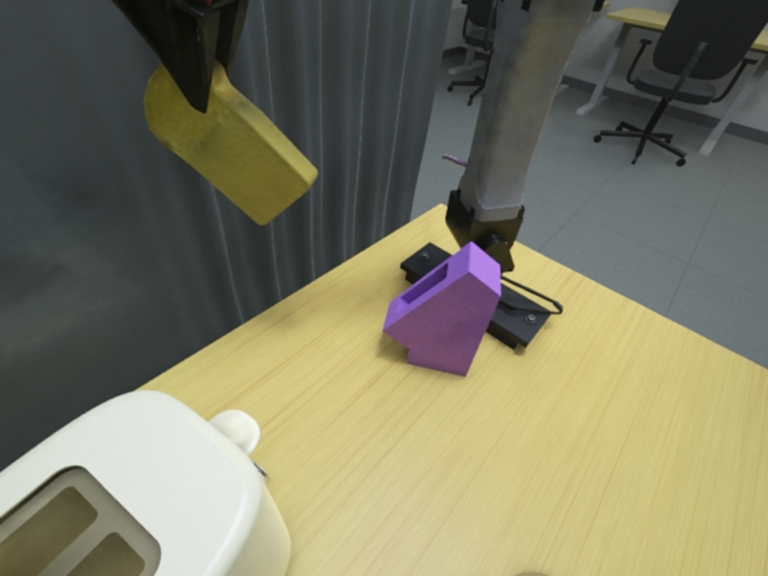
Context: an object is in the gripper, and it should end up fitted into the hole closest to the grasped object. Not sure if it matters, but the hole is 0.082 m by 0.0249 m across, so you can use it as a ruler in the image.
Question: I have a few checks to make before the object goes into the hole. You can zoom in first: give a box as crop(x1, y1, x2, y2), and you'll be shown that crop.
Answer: crop(80, 0, 550, 470)
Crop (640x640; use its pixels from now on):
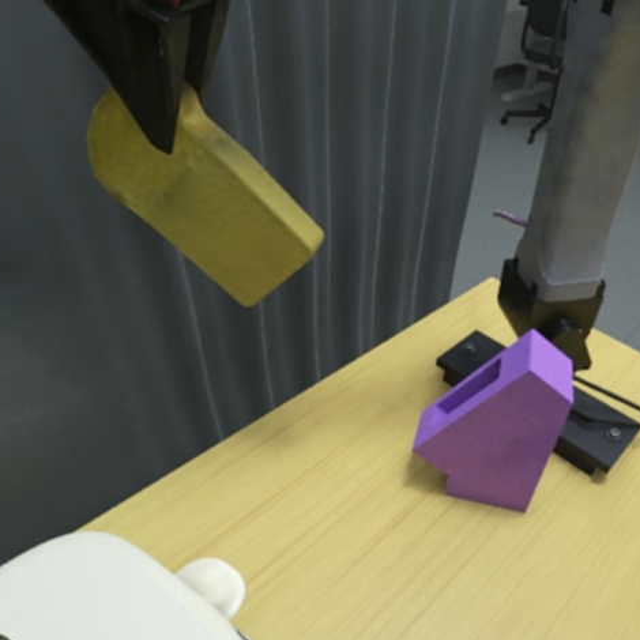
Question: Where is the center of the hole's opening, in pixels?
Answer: (464, 393)
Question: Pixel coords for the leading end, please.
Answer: (286, 275)
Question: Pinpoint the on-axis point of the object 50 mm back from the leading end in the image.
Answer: (228, 220)
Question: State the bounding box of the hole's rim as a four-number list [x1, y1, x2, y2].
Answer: [430, 356, 502, 426]
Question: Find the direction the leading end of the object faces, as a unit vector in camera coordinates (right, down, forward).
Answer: [0.65, 0.62, 0.45]
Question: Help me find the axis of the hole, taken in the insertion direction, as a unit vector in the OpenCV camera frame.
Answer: [0.78, 0.54, 0.31]
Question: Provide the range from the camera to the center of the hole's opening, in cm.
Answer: 40.8 cm
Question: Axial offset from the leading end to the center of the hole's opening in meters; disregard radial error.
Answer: 0.1619 m
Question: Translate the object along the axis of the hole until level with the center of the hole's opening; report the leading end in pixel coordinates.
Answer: (459, 399)
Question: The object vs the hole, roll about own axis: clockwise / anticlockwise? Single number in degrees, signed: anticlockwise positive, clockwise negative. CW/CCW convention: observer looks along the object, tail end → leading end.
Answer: 0
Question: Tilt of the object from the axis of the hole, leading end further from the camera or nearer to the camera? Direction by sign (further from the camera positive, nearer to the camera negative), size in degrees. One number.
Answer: 8
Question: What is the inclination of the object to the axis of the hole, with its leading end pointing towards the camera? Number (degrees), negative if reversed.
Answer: -8
